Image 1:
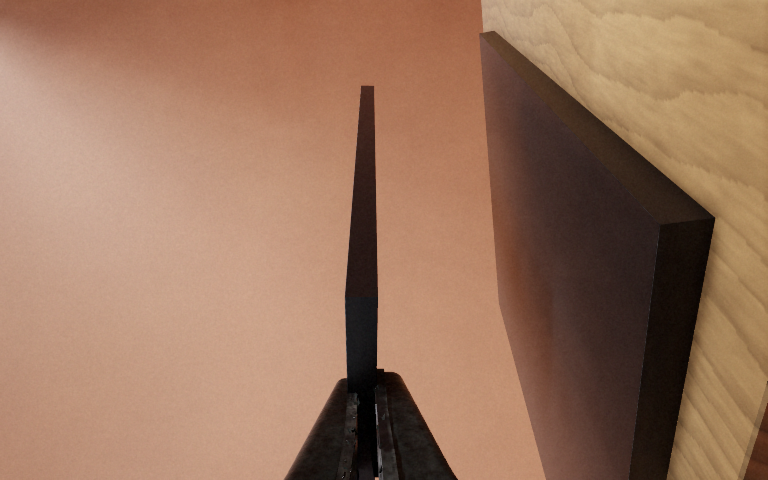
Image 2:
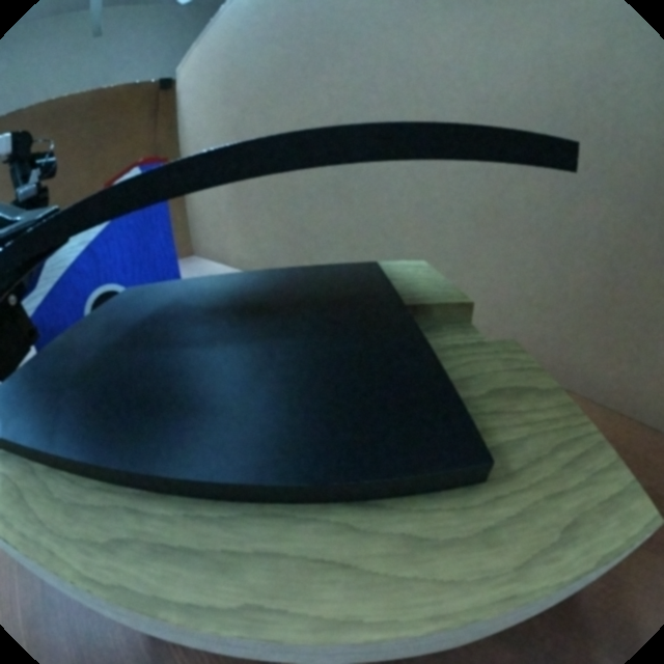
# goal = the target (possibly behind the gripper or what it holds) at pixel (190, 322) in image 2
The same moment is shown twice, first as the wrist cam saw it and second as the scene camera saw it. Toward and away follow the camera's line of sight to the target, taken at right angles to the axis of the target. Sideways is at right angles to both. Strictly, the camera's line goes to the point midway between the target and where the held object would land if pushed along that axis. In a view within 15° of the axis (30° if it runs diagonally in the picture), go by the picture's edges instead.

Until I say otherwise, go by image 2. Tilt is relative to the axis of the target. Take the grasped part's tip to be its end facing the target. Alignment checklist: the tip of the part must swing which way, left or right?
left

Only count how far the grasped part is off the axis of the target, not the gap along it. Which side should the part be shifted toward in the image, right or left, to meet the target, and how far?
Left, 21.5 mm

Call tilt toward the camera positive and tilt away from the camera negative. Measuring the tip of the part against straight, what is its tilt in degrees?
-9°

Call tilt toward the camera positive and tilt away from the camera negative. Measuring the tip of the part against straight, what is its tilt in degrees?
-9°

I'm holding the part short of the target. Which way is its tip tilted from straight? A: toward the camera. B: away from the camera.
B

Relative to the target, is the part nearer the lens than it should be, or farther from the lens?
Farther

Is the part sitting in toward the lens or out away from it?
out
